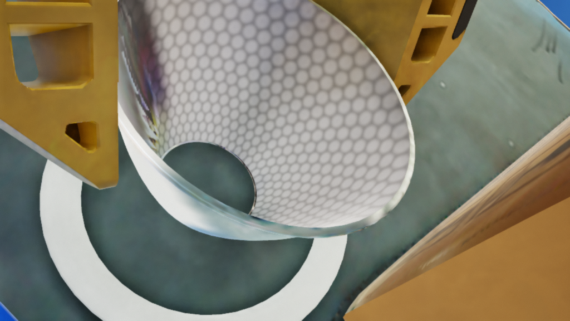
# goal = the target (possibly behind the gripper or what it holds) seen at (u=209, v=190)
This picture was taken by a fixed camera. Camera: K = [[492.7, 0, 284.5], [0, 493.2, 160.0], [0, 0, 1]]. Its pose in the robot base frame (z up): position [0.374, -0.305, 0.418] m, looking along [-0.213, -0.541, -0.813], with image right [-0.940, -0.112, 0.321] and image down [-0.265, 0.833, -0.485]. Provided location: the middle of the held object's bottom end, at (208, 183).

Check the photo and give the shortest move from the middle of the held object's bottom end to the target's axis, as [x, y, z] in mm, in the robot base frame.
[-1.2, 0.3, 0.0]
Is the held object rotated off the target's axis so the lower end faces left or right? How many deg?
6° left
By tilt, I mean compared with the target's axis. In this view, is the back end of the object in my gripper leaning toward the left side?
No
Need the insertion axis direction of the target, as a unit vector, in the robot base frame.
[0.00, 0.00, -1.00]
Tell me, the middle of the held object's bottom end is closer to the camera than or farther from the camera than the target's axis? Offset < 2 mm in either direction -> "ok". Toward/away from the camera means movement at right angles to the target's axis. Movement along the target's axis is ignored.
ok
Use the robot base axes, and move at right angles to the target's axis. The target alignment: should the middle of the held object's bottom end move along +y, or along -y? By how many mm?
0 mm
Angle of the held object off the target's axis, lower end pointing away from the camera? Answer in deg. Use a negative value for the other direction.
-8
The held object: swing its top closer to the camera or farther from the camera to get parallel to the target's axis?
Closer
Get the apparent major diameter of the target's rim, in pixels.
252
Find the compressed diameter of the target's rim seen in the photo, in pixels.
222
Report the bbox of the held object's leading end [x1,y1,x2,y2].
[150, 136, 261, 236]
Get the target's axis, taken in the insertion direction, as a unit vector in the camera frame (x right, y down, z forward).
[-0.32, 0.49, 0.81]
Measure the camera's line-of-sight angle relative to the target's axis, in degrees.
28
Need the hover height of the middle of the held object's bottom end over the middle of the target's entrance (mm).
4
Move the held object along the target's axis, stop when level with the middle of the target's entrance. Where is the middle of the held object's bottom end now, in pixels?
(205, 189)
